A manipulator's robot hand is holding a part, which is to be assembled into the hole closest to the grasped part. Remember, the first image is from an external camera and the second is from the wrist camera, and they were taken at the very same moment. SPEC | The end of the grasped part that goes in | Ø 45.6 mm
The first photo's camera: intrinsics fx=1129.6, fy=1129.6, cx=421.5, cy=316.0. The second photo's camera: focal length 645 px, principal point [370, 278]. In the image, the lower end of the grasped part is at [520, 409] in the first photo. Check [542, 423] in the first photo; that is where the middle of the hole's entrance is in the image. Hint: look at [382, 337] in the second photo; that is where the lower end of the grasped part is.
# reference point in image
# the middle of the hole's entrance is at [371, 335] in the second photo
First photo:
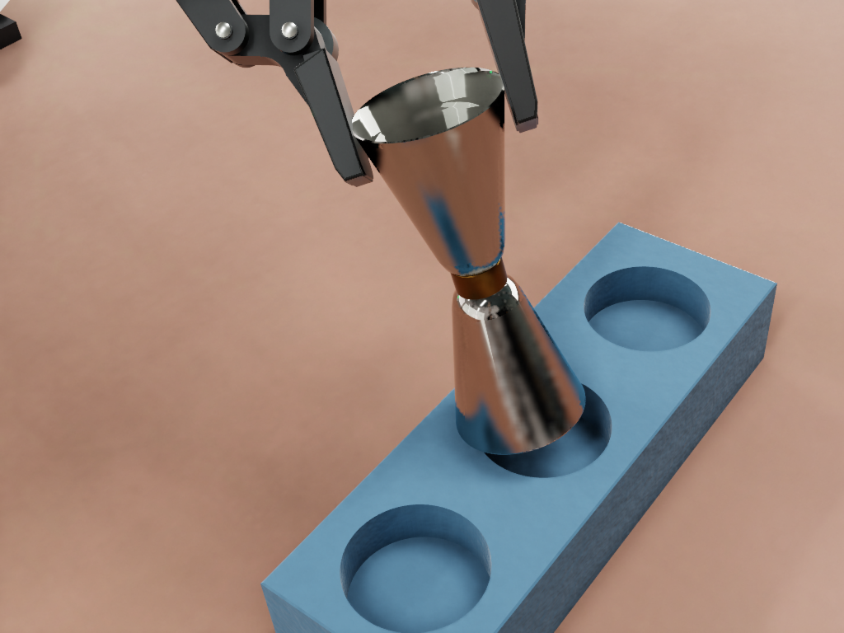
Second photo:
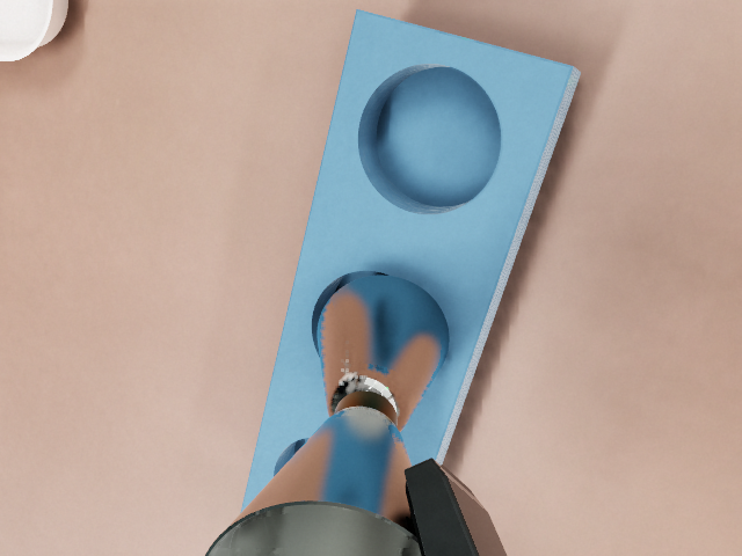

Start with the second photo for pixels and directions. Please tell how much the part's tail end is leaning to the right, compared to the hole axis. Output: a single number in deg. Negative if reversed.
15
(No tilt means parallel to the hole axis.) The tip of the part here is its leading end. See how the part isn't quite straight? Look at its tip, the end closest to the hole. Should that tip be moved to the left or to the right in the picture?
Right
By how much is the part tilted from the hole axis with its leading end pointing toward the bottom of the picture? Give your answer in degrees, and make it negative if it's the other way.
-4
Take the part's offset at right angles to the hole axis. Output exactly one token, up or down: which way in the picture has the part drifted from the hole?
up
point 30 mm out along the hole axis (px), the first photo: [542, 363]
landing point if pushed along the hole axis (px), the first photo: [520, 424]
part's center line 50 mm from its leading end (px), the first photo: [484, 291]
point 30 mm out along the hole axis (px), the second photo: [338, 365]
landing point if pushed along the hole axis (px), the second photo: [390, 330]
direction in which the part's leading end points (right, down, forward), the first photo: [0.28, 0.80, 0.53]
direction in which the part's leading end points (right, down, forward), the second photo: [0.10, -0.32, 0.94]
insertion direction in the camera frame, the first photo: [0.08, 0.73, 0.68]
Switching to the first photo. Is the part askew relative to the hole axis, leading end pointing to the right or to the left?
right
